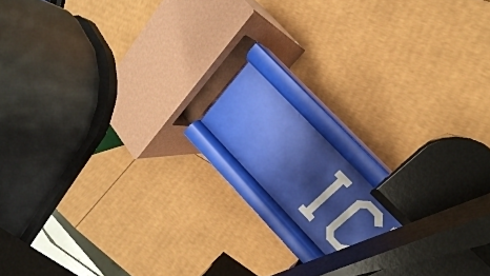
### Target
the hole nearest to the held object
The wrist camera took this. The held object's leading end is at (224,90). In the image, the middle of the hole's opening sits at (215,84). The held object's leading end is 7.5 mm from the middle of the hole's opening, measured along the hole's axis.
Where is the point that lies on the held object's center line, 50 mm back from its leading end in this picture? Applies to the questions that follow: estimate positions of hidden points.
(290,159)

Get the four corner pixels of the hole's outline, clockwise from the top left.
(244,34), (260,43), (191,126), (171,125)

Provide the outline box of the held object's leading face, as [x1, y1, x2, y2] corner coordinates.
[182, 41, 267, 133]

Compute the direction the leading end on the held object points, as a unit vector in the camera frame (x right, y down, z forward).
[-0.69, -0.71, 0.12]

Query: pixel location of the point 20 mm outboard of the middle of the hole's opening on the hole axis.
(237,111)

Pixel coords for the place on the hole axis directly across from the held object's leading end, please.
(223,94)

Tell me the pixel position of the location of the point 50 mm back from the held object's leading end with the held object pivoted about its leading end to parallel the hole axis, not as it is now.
(284,162)

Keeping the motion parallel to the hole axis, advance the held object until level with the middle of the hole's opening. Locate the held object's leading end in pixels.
(216,81)

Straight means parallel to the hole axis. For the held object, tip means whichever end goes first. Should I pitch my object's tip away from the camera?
Yes.

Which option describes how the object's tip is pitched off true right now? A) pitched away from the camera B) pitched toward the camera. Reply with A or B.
B

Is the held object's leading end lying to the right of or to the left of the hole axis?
right

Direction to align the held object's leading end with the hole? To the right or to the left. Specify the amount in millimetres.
left, 1.6 mm

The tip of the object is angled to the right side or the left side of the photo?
It is angled to the left side.

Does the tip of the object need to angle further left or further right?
Further right

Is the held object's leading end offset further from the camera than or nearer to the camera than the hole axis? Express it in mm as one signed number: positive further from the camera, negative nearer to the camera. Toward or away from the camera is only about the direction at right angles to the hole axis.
-2.4

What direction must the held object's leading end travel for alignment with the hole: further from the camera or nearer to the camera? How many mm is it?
further, 2.4 mm

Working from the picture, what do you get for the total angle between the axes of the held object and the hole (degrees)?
7°
